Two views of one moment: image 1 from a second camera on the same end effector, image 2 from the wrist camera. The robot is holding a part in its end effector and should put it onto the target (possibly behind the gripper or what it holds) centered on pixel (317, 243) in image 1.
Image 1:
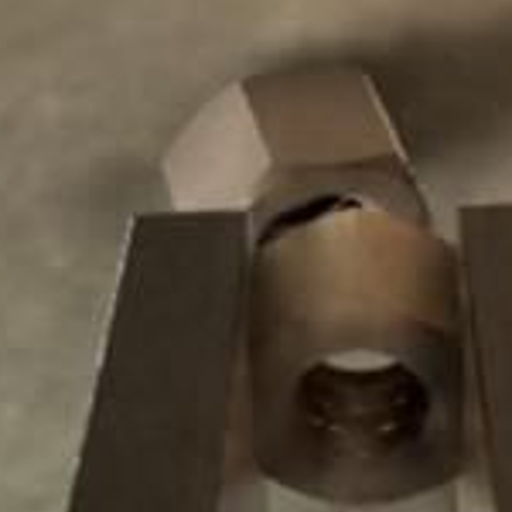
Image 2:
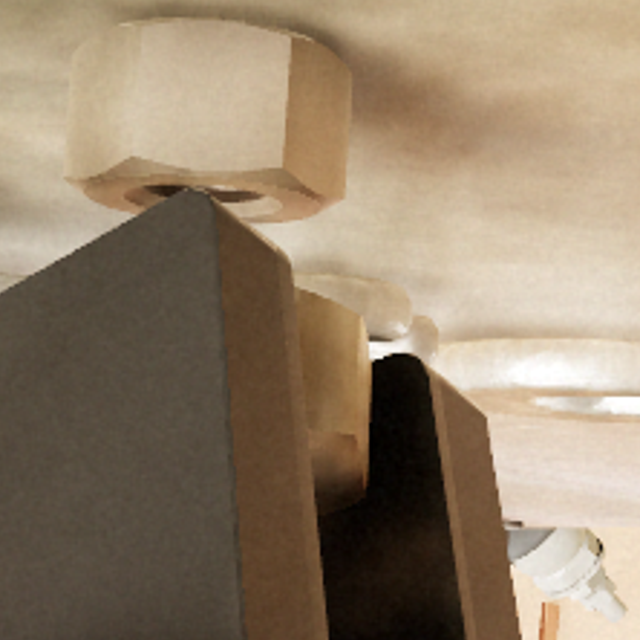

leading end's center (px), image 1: [359, 312]
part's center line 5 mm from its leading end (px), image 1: [359, 368]
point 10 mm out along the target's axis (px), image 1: [367, 370]
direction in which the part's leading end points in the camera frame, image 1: [0.10, -0.58, 0.81]
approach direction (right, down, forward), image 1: [-0.23, -0.73, 0.65]
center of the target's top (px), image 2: [203, 201]
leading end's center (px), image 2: [239, 342]
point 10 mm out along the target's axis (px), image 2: [190, 374]
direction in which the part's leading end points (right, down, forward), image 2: [0.08, -0.87, 0.49]
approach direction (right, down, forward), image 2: [0.07, -0.99, 0.11]
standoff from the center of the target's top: 8.2 mm
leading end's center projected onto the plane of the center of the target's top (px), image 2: [250, 196]
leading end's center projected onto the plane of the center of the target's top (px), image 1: [317, 208]

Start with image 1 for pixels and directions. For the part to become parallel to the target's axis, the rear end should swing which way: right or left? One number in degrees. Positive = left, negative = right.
-13.5

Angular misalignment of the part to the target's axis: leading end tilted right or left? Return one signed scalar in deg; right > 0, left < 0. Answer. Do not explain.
13.5

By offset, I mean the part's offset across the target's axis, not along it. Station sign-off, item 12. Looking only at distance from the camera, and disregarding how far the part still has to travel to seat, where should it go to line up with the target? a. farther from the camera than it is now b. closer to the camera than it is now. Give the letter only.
a

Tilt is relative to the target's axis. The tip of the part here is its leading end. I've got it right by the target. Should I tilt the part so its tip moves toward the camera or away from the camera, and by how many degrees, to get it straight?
Tip toward the camera, 18.3°

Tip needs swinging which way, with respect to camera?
Toward the camera.
